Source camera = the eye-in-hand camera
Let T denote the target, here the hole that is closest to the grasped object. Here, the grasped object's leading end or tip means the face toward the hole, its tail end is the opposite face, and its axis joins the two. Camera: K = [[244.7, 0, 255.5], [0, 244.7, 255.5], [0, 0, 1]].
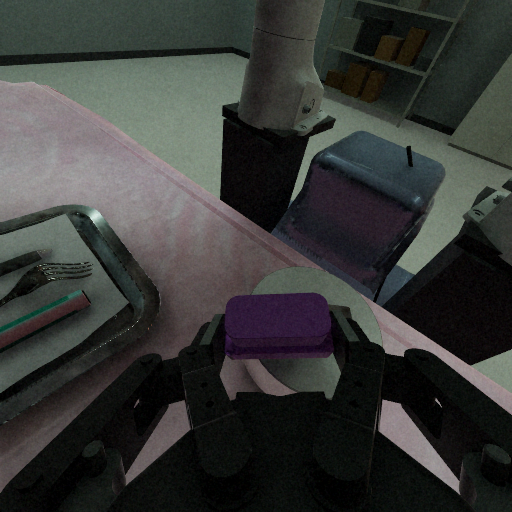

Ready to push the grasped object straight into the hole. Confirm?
Not yet. Swing the grasped object's tail end 13° to the right and 9° toward the top of the picture, pivoting on its leading end. Turn it 3° clockwise, as seen from its tail end. Move the grasped object 34 mm to the right and 20 mm toward the top of the picture. Then push it straight in.
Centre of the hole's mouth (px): (314, 320)
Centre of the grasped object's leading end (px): (277, 333)
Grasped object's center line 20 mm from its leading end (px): (277, 324)
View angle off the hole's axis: 34°
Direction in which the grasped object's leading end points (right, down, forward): [0.09, 0.53, 0.84]
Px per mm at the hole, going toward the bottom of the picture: 1.2
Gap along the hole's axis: 16 mm
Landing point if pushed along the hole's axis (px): (272, 343)
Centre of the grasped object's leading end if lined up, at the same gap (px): (321, 310)
